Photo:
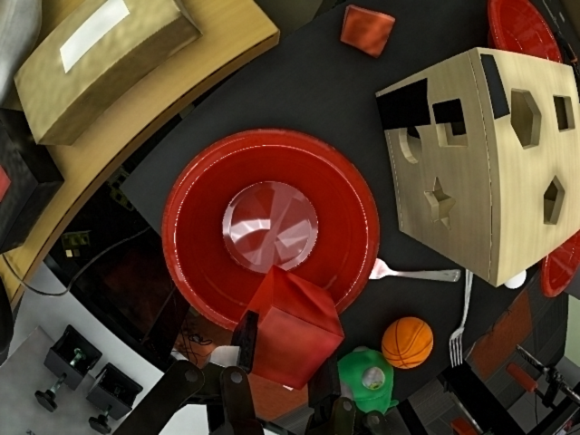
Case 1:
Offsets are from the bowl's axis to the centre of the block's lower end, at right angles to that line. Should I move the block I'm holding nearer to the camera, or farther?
I should move it nearer.

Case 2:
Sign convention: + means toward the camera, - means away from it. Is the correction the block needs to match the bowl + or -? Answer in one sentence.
The correction is +.

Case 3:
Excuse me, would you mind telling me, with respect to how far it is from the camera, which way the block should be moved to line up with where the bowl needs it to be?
Nearer the camera

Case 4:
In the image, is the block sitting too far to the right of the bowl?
Yes

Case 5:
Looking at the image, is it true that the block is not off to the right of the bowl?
No

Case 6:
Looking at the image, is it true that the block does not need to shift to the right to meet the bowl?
Yes
